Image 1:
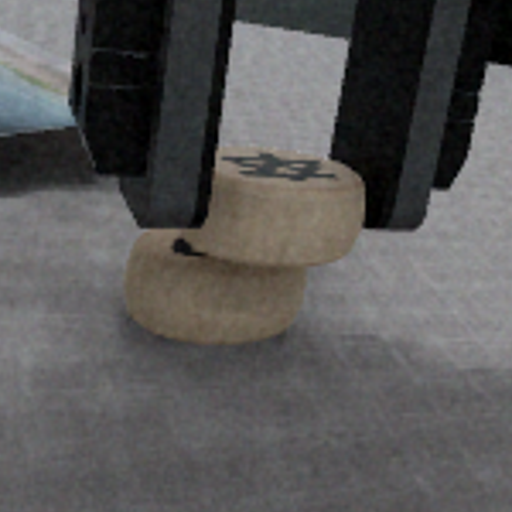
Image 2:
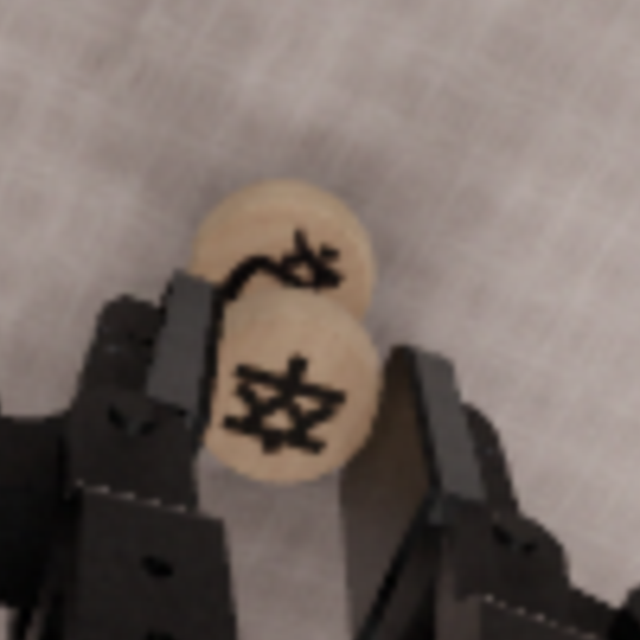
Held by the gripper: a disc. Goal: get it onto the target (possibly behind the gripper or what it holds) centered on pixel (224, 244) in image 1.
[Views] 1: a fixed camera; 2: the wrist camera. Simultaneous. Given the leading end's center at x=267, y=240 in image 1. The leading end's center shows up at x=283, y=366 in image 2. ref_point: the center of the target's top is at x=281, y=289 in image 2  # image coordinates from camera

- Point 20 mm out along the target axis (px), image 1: x=245, y=111
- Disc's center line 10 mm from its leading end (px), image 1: x=278, y=171
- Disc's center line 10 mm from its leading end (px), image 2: x=283, y=401
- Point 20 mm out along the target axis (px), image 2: x=283, y=357
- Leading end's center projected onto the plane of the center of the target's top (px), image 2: x=282, y=353
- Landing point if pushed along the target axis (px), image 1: x=263, y=266

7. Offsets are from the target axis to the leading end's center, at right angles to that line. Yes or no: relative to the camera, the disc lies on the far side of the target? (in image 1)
No

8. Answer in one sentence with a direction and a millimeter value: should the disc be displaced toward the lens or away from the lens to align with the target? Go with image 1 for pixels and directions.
It should be displaced 7.2 mm away from the lens.

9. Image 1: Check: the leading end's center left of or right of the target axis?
Right

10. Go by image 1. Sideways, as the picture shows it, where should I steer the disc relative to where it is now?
Further left

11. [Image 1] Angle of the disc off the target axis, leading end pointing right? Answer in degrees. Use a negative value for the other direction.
0.7

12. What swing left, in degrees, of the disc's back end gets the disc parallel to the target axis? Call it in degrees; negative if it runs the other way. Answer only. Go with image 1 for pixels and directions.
-0.7

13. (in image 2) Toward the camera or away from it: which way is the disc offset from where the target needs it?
Away
